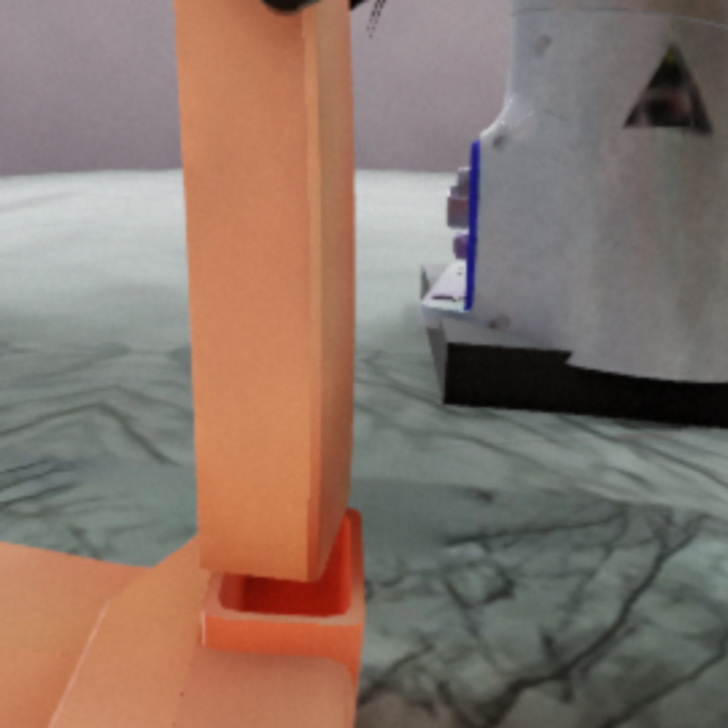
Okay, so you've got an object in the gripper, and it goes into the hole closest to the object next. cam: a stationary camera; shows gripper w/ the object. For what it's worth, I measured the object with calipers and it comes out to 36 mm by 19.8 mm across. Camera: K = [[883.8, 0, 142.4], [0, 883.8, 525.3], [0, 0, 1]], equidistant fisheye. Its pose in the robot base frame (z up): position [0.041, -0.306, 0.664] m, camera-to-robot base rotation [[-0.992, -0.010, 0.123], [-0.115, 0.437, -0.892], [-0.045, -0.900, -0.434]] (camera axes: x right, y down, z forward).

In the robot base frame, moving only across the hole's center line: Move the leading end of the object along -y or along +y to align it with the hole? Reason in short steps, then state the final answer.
Move right ≈ 1.6 mm, along [-1.00, 0.04, 0.00]
Move farther from the camera ≈ -10.4 mm, along [-0.04, -1.00, 0.00]
y: 1.6 × 0.04 + -10.4 × -1.0 = 10.5 mm
Answer: +y
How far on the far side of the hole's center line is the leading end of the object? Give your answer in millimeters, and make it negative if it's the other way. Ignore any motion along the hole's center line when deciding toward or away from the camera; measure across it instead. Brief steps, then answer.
Bottom at (280, 526), hole at (289, 556)
Gap along the axis ≈ 0.2 mm
Pushed straight in, it lands at (280, 528)
Its miss has a component of 27.9 px farther from the camera
Scale that way ≈ 2.7 px/mm
Offset = 27.9 / 2.7 = 10.3 mm
Answer: 10.3
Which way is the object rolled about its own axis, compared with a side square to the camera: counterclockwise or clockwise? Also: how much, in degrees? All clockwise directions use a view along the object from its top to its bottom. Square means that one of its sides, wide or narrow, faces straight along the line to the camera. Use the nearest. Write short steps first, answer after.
Across its bottom, its midline runs from (225, 521) to (337, 532)
Square to the camera, that would run from (223, 526) to (337, 527)
So it's rolled about 12° clockwise
Answer: clockwise, 12°
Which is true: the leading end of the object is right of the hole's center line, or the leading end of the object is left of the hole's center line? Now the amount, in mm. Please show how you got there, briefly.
Bottom at (280, 526), hole at (289, 556)
Gap along the axis ≈ 0.2 mm
Pushed straight in, it lands at (280, 528)
Its miss has a component of 9.6 px left
Scale that way ≈ 5.94 px/mm
Offset = 9.6 / 5.94 = 1.6 mm
Answer: left, 1.6 mm
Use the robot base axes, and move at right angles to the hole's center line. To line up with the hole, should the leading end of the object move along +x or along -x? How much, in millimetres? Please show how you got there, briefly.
Move right ≈ 1.6 mm, along [-1.00, 0.04, 0.00]
Move farther from the camera ≈ -10.4 mm, along [-0.04, -1.00, 0.00]
x: 1.6 × -1.0 + -10.4 × -0.04 = -1.2 mm
Answer: -x, 1.2 mm
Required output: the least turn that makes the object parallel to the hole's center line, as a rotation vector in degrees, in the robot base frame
[0, -1, 0]
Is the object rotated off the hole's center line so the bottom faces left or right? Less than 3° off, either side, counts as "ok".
ok
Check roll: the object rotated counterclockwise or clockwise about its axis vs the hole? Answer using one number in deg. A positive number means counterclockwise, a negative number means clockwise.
-9
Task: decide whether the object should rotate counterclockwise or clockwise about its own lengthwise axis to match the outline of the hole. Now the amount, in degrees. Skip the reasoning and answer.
counterclockwise, 9°
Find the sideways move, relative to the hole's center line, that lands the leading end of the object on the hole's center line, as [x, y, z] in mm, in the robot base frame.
[-1.2, 10.4, 0.0]
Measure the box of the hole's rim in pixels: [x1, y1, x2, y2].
[213, 506, 353, 619]
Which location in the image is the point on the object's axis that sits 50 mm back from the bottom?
(278, 234)
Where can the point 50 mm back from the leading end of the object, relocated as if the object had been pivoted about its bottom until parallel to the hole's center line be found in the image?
(283, 234)
